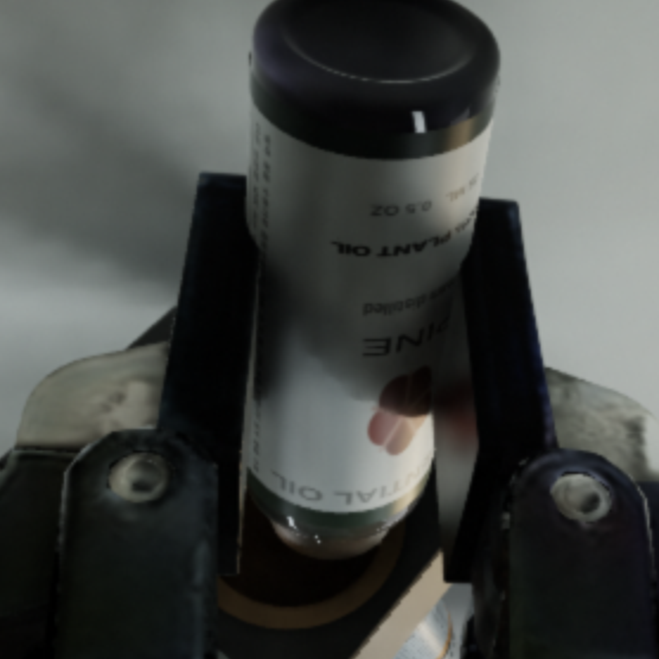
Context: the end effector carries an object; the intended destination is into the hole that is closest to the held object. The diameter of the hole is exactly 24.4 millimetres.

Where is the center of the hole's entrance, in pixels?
(292, 517)
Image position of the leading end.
(331, 509)
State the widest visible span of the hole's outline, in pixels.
186
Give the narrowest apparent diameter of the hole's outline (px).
170
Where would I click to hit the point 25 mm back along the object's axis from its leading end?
(345, 373)
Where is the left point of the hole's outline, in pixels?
(199, 514)
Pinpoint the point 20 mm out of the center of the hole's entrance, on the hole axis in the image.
(294, 447)
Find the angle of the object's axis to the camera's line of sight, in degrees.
39
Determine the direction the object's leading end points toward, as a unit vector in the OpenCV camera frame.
[-0.13, 0.76, 0.63]
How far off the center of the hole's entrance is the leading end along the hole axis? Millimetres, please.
3 mm
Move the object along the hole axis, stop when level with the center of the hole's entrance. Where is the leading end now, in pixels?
(330, 520)
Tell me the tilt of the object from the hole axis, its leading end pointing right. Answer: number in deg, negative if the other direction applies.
-1
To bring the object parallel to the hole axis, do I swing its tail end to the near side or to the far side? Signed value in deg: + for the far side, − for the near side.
-15
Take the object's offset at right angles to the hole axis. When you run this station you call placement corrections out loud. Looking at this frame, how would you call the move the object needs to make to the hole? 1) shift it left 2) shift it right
1
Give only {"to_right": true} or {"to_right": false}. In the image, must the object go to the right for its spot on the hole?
{"to_right": false}
